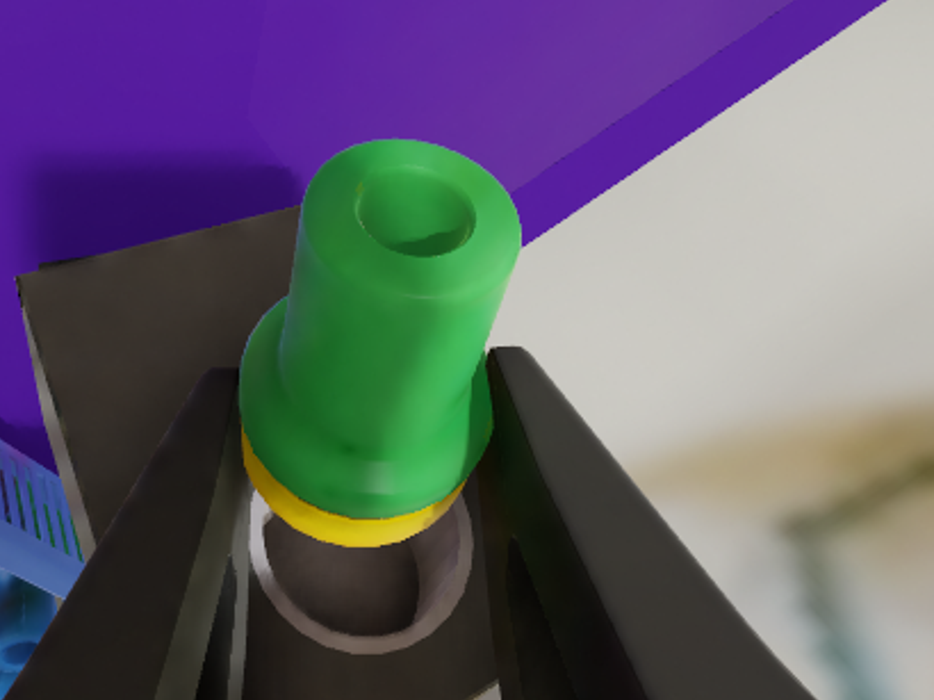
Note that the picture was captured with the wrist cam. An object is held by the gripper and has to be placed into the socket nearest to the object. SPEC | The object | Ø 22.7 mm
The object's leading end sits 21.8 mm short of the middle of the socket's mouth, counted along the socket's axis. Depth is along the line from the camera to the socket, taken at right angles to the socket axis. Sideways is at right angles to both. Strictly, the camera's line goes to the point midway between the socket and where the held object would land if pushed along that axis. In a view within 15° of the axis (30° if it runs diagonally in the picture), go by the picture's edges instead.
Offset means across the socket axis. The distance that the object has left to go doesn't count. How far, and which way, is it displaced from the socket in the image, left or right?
5 mm left
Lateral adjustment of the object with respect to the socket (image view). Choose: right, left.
Right
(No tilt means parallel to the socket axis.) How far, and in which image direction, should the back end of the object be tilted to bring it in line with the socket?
4° to the right
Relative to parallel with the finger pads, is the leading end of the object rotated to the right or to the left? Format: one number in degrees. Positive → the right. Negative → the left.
-7
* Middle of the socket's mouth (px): [363, 526]
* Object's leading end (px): [356, 430]
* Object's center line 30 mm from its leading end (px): [411, 221]
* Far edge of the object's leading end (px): [401, 345]
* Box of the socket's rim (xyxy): [262, 432, 458, 636]
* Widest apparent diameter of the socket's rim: 209 px
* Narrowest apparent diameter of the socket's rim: 193 px
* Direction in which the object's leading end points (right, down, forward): [-0.14, 0.68, 0.72]
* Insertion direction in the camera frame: [-0.21, 0.65, 0.73]
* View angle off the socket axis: 23°
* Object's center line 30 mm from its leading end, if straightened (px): [442, 234]
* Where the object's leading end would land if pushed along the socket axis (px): [319, 514]
